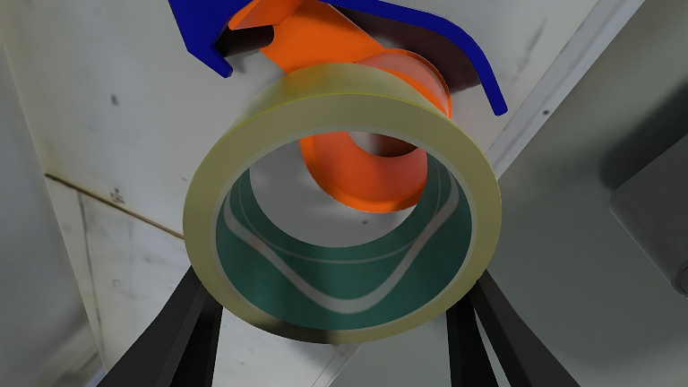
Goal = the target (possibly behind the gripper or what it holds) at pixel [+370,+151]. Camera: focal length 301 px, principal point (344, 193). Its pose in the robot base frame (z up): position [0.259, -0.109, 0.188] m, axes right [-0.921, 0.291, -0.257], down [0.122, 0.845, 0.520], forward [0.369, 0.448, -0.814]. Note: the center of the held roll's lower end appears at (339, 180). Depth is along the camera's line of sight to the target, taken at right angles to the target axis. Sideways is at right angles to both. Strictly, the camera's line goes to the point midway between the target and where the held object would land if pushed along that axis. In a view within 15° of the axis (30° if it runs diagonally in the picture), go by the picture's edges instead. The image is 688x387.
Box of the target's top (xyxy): [298, 70, 451, 213]
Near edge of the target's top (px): (409, 77)
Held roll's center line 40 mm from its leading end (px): (345, 240)
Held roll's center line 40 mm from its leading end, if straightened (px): (306, 240)
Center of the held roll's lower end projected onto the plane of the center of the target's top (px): (352, 157)
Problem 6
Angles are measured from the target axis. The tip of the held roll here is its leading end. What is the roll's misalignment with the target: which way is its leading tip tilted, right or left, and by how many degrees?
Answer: Left, 16 degrees
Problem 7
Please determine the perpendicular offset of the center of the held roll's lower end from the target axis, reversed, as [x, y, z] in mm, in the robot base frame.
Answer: [-10.1, -1.7, 0.0]
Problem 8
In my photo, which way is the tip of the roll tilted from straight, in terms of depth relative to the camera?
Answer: Away from the camera
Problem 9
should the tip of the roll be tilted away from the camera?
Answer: no
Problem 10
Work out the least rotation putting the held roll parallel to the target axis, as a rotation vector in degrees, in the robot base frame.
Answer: [4, 18, 0]
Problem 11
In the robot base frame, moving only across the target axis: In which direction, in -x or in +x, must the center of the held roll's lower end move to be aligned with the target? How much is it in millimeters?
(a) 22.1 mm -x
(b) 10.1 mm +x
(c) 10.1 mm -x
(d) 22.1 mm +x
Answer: c
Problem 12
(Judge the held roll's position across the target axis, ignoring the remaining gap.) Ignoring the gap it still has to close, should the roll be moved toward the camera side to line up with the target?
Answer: Yes
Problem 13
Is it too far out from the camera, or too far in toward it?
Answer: Too far out from the camera, 7.7 mm.
